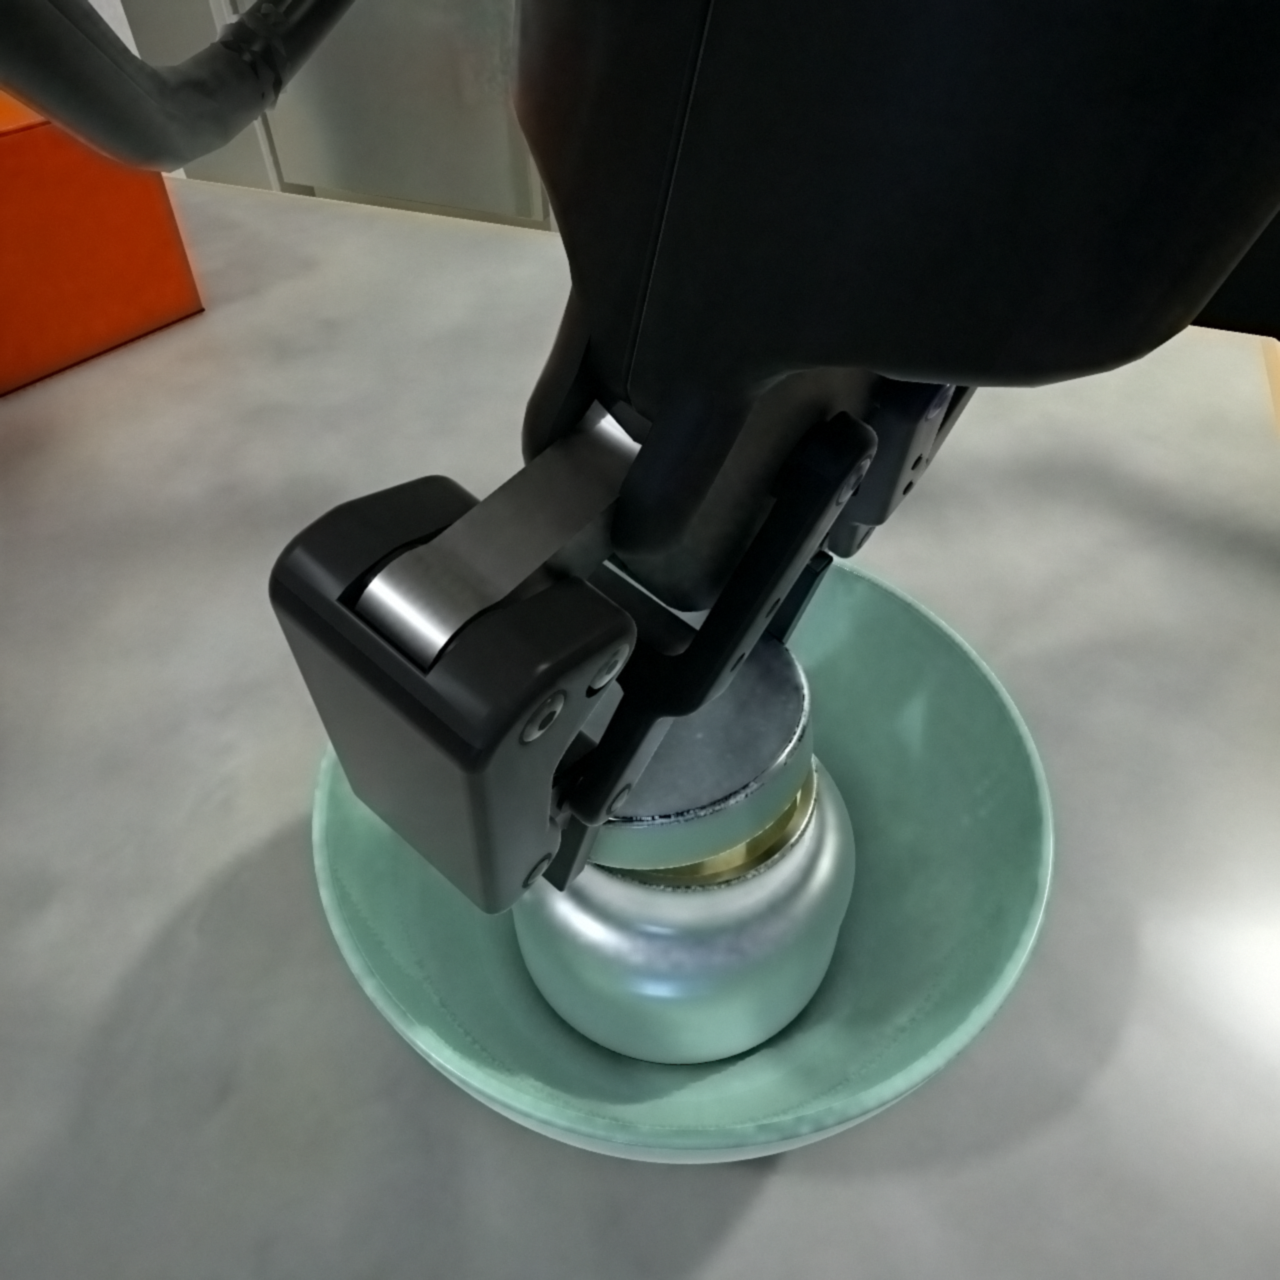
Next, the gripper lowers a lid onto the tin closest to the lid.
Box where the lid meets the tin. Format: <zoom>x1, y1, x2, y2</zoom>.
<zoom>360, 510, 930, 1080</zoom>
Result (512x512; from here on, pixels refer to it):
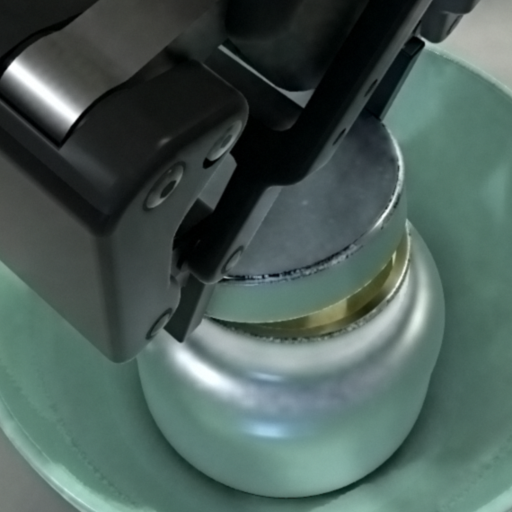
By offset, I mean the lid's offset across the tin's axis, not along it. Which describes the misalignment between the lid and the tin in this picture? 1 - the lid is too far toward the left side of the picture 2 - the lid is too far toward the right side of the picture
1
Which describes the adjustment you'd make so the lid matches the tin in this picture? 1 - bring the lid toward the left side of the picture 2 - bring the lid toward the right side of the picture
2
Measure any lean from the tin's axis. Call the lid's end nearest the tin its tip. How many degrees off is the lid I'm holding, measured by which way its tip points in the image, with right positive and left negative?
8°
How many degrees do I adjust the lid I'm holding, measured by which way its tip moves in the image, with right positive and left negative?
-8°
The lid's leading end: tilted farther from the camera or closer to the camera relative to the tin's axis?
closer
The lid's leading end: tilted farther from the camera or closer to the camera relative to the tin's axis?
closer
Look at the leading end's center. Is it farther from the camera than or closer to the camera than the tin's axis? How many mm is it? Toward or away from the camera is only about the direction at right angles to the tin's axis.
farther, 1.5 mm
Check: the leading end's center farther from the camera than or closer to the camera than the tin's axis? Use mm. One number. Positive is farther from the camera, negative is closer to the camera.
1.5
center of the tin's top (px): (288, 231)
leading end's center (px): (268, 211)
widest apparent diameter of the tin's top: 248 px
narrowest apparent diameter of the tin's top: 202 px
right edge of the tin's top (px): (413, 235)
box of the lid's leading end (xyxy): [134, 122, 407, 324]
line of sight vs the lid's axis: 45°
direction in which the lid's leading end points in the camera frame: [0.14, 0.76, 0.63]
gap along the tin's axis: 5.5 mm
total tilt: 10°
